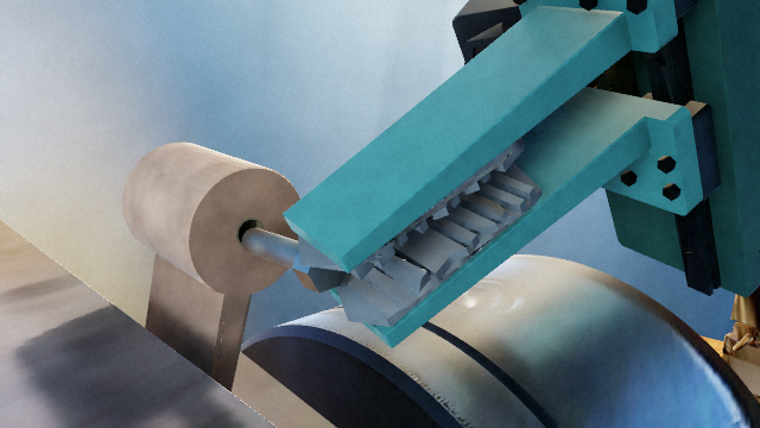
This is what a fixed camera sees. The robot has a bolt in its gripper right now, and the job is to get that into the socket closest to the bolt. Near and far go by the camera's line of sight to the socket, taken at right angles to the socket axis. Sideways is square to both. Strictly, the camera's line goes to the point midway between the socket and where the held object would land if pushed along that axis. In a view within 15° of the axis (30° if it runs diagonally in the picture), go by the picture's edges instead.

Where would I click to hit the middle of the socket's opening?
[250, 232]
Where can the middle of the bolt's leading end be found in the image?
[252, 240]
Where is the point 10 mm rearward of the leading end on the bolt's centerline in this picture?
[278, 249]
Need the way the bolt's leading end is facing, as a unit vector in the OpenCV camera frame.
[-0.70, -0.17, 0.69]
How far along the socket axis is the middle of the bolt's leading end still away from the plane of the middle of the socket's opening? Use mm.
5.8 mm
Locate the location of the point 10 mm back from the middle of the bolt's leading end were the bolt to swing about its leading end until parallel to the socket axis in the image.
[276, 251]
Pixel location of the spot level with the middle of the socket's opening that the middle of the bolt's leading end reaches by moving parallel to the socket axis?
[240, 234]
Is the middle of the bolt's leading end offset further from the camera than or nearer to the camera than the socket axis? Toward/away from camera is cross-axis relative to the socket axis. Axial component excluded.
Nearer
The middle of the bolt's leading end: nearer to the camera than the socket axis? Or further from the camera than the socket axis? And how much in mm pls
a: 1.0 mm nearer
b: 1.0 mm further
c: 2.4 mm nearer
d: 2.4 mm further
c
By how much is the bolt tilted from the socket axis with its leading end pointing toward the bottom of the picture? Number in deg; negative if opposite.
+4
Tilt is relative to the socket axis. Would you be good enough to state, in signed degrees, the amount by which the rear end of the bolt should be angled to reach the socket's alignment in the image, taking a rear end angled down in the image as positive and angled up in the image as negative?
+4°
